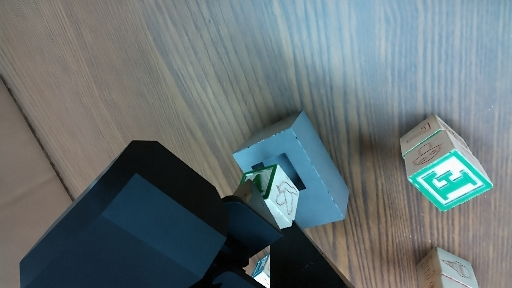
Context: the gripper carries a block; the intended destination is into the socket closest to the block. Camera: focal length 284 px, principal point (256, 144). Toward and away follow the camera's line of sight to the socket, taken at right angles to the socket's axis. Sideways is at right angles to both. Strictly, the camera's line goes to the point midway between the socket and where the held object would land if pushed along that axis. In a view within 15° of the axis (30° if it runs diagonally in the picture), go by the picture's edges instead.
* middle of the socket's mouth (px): (278, 177)
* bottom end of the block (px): (271, 181)
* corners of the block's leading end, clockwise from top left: (243, 172), (278, 162), (299, 191), (265, 198)
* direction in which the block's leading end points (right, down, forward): [0.25, -0.66, 0.71]
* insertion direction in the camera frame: [0.36, -0.42, 0.83]
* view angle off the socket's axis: 36°
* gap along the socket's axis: 22.4 mm
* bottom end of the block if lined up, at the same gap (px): (268, 193)
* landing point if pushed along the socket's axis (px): (280, 166)
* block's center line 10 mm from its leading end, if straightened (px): (266, 189)

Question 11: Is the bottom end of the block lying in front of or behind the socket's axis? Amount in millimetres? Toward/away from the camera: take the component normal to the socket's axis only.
10.2 mm in front

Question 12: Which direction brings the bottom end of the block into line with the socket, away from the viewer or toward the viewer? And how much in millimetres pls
10.2 mm away

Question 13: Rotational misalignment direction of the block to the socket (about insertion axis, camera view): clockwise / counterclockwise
clockwise

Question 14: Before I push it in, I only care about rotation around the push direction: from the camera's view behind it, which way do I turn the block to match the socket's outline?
Counterclockwise

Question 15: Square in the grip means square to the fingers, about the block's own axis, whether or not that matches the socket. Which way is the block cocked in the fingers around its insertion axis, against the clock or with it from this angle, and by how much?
With the clock, 11°

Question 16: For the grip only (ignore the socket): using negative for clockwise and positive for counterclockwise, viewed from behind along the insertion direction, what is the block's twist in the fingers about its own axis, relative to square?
-11°

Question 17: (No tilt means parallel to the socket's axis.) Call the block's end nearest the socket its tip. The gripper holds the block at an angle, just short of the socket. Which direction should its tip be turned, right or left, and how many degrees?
Right, 12 degrees

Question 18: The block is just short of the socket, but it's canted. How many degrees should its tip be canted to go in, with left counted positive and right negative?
-12°

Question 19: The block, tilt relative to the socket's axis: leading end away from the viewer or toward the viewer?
toward

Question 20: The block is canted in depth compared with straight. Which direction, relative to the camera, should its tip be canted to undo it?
Away from the camera
